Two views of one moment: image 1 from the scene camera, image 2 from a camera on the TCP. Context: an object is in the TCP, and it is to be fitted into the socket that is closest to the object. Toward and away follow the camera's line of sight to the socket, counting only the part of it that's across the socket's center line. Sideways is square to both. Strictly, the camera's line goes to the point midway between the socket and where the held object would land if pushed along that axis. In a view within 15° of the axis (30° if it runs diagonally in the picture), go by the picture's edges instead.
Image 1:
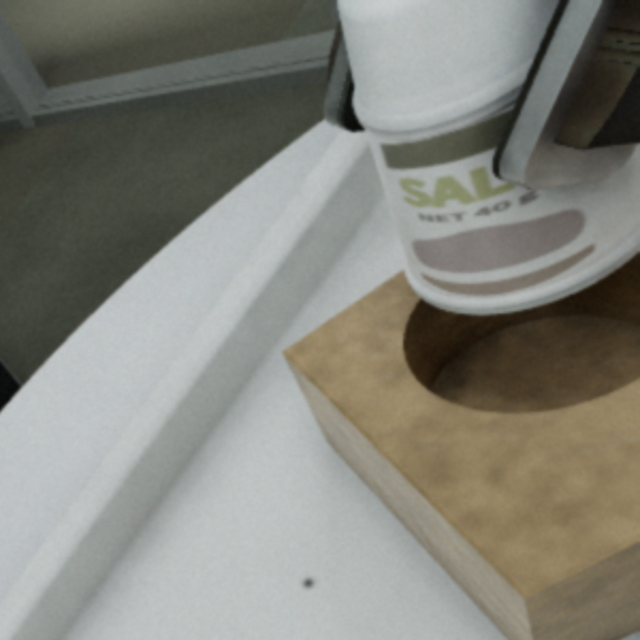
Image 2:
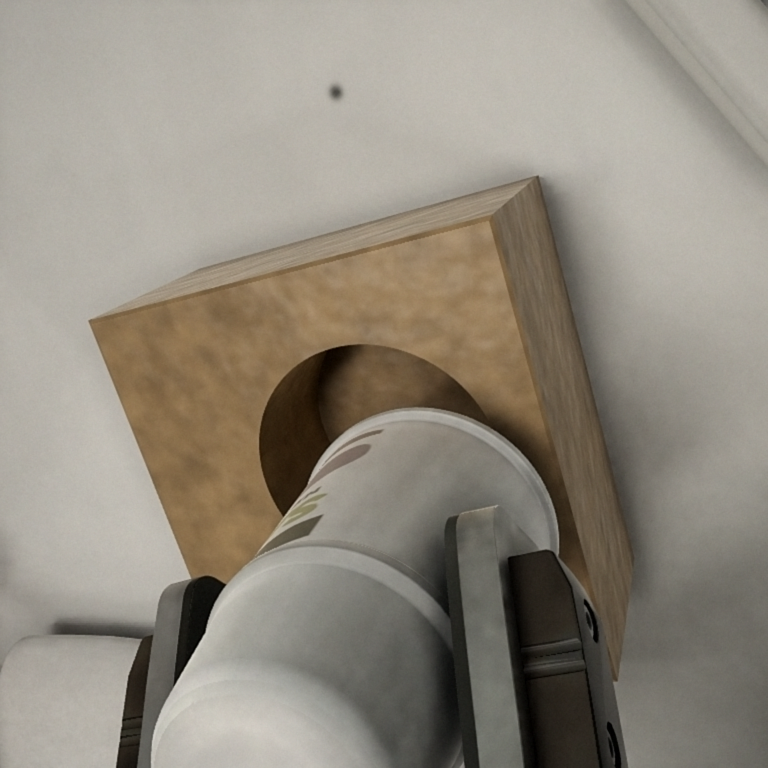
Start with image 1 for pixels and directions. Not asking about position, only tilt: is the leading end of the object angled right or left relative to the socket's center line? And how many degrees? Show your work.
Leading end at (526, 227)
50 mm back along its center line: (463, 32)
If it were straight, that would be at (501, 14)
The difference has a component of 42.3 px left
At about 7.77 px/mm, that's 42.3 / 7.77 = 5.4 mm
Its back end leans asin(5.4 / 50) = 6° that way, so its leading end points right
Answer: Right, 6 degrees
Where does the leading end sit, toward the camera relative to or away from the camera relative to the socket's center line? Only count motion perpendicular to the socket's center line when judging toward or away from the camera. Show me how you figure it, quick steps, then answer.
Image 1: leading end at (526, 227), socket at (534, 317)
Image 2: leading end at (428, 531), socket at (376, 467)
Let g be the gap along the axis, d the offset away from image 1's camera, and s the offset to the right in image 1
s ≈ 0.4 mm
In image 1 it looks 19.3 mm out along the axis: 0.64 g + 0.77 d = 19.3
In image 2 it looks 14.0 mm across the axis (right is positive): 0.95 d + 0.31 s = 14.0
Solving: g = 12.6 mm, d = 14.6 mm
Answer: Away
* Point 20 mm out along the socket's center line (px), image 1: (527, 253)
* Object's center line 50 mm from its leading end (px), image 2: (329, 691)
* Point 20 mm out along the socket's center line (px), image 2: (339, 517)
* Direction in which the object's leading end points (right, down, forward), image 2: [0.29, -0.25, 0.92]
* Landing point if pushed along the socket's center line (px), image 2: (446, 498)
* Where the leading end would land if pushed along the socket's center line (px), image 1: (531, 268)
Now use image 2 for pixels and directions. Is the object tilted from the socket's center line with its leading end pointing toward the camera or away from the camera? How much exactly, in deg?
Away, 6 degrees
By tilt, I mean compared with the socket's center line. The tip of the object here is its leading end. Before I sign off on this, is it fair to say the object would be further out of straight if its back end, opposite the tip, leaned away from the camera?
No
